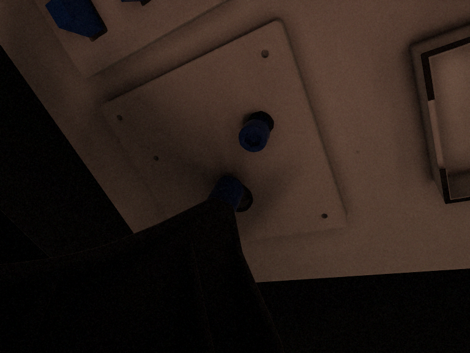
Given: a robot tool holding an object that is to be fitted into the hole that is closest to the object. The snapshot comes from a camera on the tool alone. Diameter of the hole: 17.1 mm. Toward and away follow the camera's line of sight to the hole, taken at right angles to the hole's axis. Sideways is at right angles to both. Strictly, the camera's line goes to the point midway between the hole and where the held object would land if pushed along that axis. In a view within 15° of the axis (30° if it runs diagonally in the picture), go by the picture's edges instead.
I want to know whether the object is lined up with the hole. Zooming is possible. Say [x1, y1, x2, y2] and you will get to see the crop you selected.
[180, 130, 280, 230]
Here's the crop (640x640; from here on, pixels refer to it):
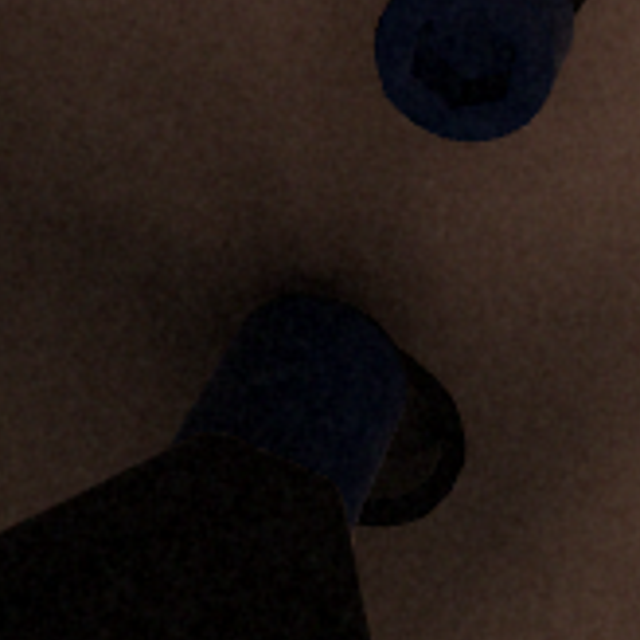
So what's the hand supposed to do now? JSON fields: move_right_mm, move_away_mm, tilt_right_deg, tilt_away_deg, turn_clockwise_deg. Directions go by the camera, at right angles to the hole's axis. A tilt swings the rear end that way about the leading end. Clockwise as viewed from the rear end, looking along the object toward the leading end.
{"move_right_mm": 4.9, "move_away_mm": 8.5, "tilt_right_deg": -1, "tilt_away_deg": 1, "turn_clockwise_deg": 0}
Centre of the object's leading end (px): (321, 370)
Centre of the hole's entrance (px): (350, 431)
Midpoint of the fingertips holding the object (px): (190, 532)
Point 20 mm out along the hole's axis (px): (283, 568)
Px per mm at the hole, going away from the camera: 8.4
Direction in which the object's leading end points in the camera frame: [0.27, -0.51, 0.82]
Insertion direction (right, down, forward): [0.28, -0.51, 0.81]
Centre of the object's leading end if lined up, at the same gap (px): (335, 461)
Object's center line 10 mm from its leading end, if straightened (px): (285, 436)
